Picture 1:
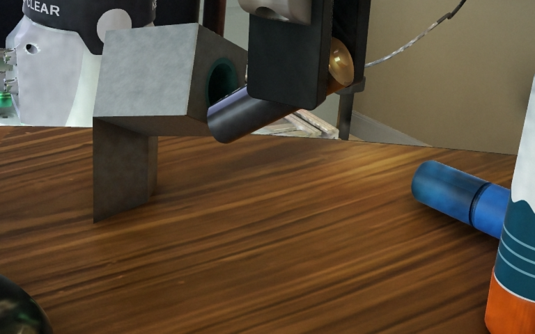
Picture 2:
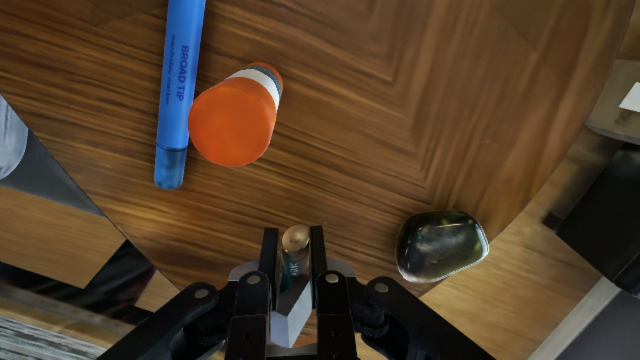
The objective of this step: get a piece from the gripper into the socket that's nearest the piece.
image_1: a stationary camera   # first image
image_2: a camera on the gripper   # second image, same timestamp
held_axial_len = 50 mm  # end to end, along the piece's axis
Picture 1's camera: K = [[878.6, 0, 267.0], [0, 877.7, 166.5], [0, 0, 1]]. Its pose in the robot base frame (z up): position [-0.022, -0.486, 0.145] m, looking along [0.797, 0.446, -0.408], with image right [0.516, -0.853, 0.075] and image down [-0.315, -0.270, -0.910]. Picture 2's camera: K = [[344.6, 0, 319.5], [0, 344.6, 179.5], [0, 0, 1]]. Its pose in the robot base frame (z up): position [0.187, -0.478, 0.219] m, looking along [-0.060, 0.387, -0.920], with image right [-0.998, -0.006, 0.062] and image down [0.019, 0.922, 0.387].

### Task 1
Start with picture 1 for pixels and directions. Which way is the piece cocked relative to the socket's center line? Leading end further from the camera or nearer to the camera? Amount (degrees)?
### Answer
Further, 6.3°
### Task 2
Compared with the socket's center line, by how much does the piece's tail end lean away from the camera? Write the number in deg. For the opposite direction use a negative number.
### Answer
-6.3
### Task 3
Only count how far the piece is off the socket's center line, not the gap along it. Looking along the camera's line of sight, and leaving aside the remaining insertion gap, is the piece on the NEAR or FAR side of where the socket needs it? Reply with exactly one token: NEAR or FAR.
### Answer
NEAR
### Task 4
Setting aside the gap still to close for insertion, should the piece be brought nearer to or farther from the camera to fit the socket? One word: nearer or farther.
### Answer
farther
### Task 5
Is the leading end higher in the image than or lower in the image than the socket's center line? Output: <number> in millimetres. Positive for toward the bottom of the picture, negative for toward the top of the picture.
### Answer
11.3
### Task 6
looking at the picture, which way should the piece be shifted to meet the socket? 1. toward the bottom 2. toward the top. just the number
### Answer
2
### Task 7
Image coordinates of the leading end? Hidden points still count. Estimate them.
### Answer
[220, 123]
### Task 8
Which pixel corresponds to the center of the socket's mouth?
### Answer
[221, 87]
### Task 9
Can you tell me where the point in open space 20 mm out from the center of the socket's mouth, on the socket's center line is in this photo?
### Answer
[274, 85]
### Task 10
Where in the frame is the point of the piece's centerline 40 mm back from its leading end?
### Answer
[317, 70]
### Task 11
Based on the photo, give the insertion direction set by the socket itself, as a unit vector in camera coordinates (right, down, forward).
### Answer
[-0.84, -0.02, 0.54]
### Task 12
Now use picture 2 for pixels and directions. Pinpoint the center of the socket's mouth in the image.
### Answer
[278, 283]
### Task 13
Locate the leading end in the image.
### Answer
[296, 265]
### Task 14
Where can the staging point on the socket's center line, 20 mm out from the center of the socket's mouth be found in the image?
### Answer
[276, 262]
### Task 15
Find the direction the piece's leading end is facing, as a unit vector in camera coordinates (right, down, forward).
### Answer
[-0.05, 0.48, 0.87]
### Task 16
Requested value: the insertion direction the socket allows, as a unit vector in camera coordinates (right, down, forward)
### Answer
[-0.02, 0.79, 0.62]
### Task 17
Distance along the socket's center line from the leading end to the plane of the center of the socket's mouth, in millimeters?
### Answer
5.2 mm
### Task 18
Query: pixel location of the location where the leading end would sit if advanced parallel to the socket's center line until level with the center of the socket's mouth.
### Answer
[296, 270]
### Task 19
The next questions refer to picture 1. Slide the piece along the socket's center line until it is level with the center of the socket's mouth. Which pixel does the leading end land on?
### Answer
[206, 124]
